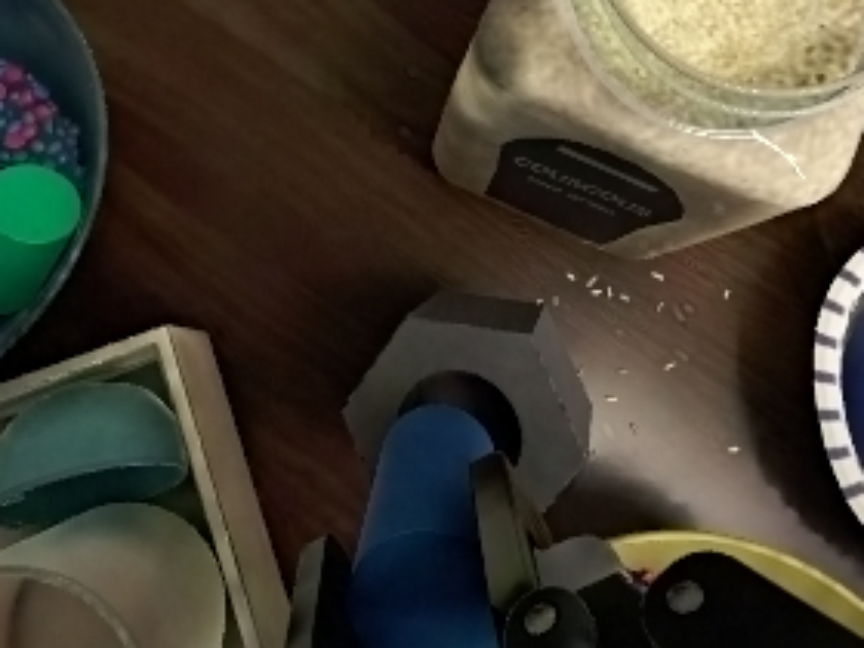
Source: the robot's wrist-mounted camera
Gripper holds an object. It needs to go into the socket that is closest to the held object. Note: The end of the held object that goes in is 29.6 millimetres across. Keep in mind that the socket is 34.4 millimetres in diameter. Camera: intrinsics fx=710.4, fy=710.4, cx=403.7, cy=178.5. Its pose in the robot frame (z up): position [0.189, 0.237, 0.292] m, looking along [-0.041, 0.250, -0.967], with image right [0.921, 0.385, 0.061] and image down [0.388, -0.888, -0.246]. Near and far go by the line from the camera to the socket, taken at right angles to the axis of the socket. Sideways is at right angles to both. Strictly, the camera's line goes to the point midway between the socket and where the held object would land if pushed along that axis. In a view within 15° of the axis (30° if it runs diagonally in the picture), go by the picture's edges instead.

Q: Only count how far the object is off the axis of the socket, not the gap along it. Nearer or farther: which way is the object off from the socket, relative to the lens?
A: Farther

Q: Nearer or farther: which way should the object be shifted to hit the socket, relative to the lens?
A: Nearer

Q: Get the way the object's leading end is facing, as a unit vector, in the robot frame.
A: [0.01, 0.33, -0.94]

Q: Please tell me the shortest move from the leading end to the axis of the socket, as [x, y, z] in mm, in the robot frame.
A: [1.5, 4.8, 2.3]

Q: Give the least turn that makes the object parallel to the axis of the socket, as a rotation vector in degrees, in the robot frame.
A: [3, -11, -4]

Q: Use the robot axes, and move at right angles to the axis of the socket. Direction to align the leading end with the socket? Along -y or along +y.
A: +y

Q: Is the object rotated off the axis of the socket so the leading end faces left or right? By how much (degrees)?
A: left, 11°

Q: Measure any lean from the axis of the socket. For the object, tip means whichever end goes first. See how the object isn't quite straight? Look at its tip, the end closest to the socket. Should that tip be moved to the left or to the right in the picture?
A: Right
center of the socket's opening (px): [457, 433]
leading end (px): [438, 458]
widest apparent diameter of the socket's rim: 133 px
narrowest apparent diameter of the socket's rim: 119 px
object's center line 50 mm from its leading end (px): [429, 577]
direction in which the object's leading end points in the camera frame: [0.08, -0.06, 0.99]
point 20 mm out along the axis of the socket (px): [440, 464]
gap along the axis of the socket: 7 mm
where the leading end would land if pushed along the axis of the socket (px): [444, 447]
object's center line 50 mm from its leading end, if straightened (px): [377, 563]
